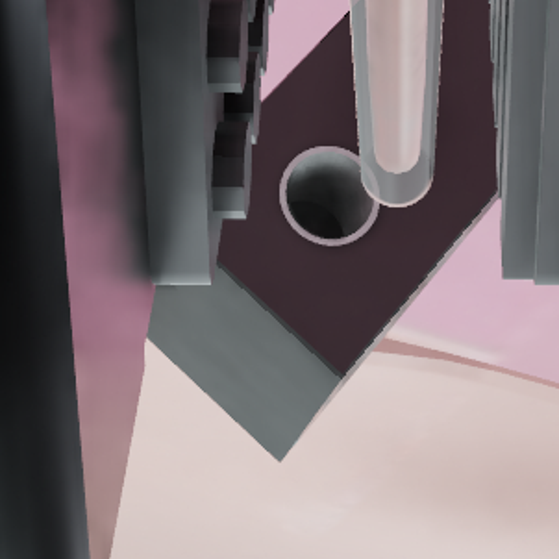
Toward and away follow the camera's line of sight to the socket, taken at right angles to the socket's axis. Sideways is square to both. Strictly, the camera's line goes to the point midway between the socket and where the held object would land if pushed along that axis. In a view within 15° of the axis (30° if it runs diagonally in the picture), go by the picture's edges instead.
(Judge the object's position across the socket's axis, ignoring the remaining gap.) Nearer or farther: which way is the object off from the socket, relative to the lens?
Nearer
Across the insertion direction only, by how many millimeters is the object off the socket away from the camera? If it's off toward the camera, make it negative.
-8.4 mm
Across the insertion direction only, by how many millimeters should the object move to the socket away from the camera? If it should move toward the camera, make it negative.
+8.4 mm
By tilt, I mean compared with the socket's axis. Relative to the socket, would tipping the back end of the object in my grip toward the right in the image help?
Yes
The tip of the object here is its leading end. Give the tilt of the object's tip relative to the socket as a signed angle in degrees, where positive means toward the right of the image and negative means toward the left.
+11°
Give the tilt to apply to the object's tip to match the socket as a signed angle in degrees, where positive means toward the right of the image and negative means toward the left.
-11°
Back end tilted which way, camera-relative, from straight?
Toward the camera.
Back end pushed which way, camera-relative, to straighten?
Away from the camera.
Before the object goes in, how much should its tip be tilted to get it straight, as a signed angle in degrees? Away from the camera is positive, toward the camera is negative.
-6°
